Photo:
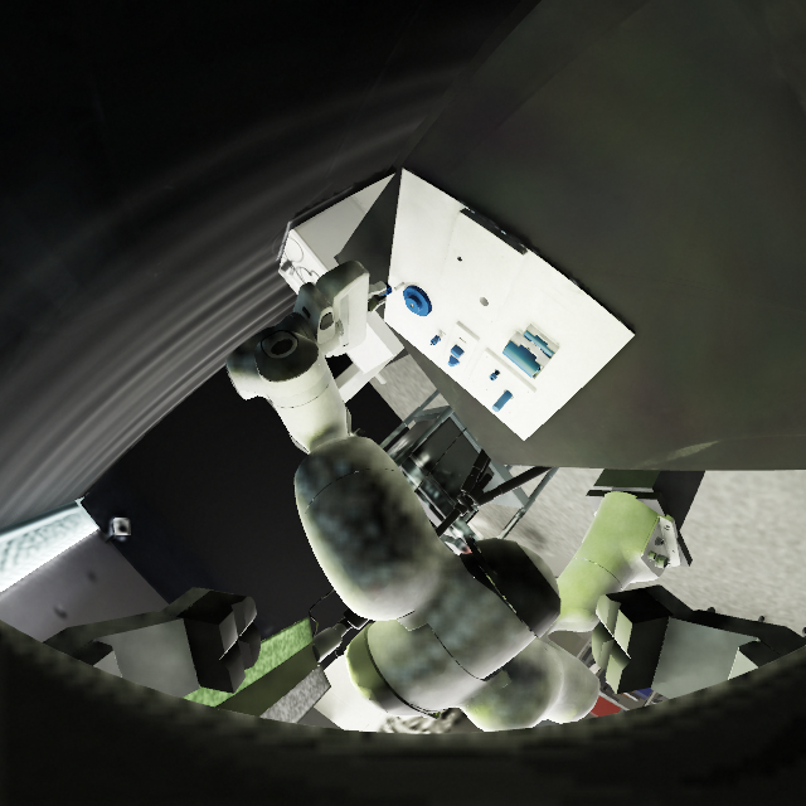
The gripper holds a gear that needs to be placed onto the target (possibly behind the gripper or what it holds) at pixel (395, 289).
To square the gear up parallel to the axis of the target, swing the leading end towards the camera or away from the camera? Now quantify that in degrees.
Can't tell exactly from this view: somewhere between 16° towards and 13° away. I'd look again from closer, or from another side.
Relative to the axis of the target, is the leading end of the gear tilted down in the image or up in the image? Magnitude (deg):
Can't tell exactly from this view: somewhere between 12° up and 17° down. A closer look or another angle would help.
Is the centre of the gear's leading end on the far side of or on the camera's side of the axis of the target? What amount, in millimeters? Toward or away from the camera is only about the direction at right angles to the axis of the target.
Unclear from this view: somewhere between 8.0 mm to the camera's side and 10.0 mm to the far side. I'd look again from closer, or from another side.
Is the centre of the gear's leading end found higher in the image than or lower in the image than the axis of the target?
higher
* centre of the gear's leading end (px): (389, 287)
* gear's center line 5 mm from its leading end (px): (386, 288)
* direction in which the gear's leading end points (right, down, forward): [0.78, -0.53, 0.33]
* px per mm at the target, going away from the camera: 0.3
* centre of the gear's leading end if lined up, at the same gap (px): (391, 292)
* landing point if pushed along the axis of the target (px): (392, 285)
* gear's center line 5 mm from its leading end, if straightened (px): (387, 289)
